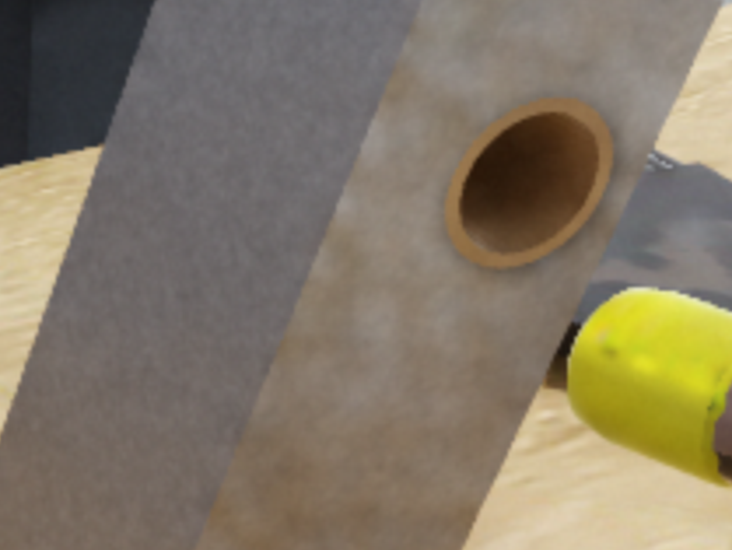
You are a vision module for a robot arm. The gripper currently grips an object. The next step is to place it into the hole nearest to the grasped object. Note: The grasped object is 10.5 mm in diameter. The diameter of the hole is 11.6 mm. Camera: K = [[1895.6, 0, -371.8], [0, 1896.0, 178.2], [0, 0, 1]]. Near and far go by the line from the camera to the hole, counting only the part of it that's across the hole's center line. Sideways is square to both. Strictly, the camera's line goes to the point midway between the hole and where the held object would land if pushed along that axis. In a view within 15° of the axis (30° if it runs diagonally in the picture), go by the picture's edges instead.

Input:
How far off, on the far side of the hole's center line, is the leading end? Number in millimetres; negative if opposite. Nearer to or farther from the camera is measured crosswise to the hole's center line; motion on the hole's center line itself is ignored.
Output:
-4.5
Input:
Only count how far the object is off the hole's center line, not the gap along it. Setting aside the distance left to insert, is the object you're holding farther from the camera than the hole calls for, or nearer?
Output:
Nearer
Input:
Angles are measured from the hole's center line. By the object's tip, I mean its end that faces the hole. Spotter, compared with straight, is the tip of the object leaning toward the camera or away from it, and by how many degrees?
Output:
Toward the camera, 7°
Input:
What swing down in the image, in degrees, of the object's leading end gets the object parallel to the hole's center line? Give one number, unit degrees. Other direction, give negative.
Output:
-14
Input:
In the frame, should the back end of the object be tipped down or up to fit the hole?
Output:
down
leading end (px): [604, 353]
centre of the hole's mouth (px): [529, 184]
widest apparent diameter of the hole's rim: 163 px
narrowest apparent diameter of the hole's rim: 113 px
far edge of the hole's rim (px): [575, 216]
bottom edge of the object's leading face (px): [569, 420]
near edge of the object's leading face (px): [567, 327]
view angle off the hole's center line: 47 degrees
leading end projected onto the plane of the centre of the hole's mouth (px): [434, 230]
